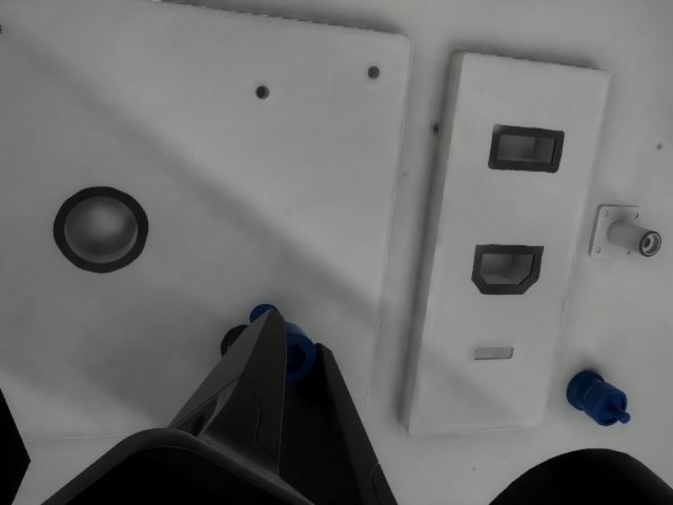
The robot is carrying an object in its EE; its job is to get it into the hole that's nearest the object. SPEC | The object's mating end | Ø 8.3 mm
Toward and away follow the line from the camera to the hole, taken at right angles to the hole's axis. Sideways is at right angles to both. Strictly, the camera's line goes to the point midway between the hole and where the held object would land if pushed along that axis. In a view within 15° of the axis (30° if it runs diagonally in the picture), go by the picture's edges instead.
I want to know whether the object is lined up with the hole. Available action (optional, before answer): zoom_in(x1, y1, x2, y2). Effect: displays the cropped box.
zoom_in(180, 250, 340, 410)
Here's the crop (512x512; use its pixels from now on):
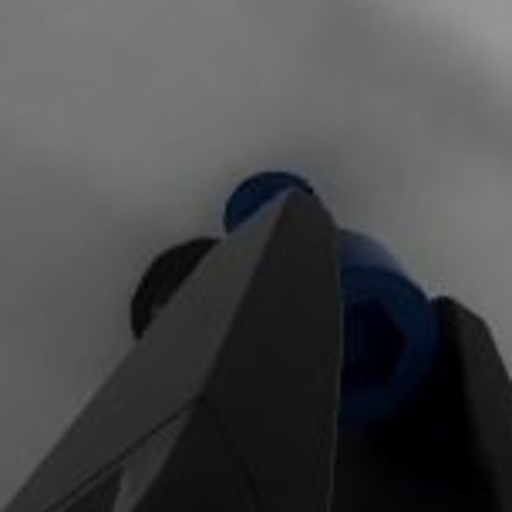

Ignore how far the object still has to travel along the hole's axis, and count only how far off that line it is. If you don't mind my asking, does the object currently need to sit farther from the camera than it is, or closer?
farther
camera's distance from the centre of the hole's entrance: 19.3 cm
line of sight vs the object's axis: 25 degrees
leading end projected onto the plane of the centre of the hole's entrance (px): (269,211)
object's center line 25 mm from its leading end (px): (346,329)
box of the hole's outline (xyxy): [152, 260, 254, 355]
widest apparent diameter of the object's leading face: 97 px
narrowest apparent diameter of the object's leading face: 87 px
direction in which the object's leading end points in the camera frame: [-0.32, -0.26, 0.91]
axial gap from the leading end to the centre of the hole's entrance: 0.5 mm
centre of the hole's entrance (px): (203,307)
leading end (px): (270,213)
